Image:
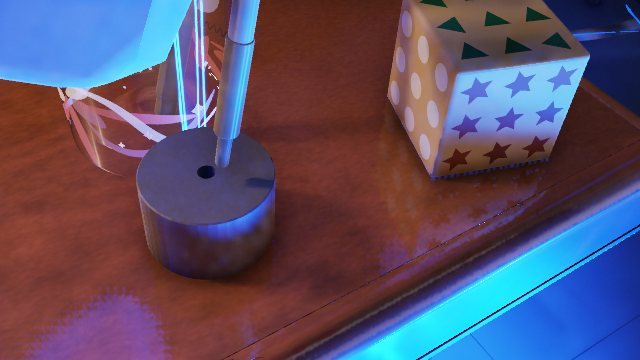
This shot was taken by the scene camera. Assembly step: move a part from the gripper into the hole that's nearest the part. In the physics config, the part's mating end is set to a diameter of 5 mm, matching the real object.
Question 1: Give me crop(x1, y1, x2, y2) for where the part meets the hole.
crop(160, 50, 300, 190)
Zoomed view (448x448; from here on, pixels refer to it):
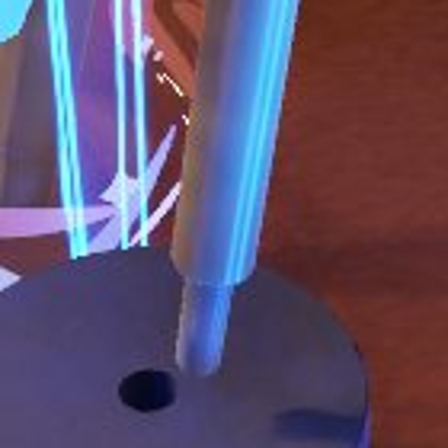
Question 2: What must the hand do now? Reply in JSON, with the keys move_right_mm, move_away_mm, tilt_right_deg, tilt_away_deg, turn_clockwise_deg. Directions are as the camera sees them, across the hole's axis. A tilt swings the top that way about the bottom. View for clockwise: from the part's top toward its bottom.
{"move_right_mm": -5.5, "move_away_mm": 3.5, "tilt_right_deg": -9, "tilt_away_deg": -3, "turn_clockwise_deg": 0}
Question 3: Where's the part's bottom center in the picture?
[197, 362]
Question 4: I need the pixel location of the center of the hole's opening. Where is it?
[148, 390]
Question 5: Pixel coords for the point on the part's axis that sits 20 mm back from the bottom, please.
[218, 218]
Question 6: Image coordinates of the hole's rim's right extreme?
[178, 388]
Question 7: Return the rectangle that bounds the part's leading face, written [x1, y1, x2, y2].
[174, 348, 219, 377]
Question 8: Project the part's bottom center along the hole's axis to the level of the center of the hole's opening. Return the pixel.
[199, 409]
